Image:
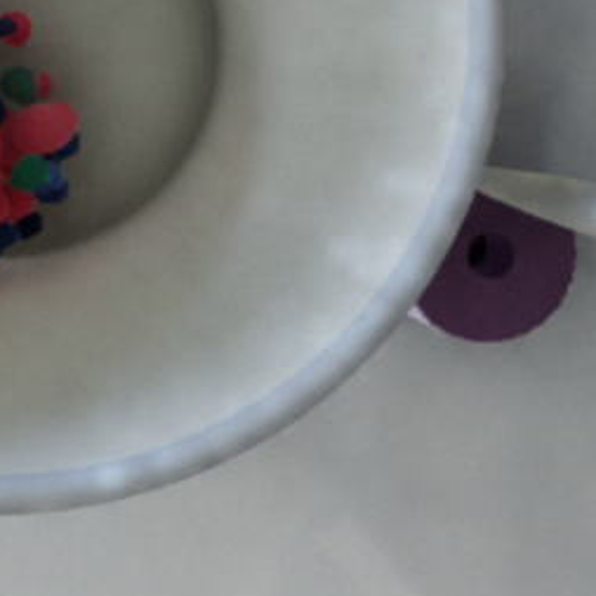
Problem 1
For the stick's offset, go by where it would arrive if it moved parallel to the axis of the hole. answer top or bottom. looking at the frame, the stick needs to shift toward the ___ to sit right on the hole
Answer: bottom
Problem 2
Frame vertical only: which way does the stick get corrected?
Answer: Toward the bottom
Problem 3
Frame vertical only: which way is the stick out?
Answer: Toward the top
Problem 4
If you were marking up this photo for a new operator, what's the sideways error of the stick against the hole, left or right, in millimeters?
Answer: Left, 2.1 mm
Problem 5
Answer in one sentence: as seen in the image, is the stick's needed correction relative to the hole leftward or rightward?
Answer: Its needed correction is rightward.
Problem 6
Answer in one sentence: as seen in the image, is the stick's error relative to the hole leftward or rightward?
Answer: Its error is leftward.
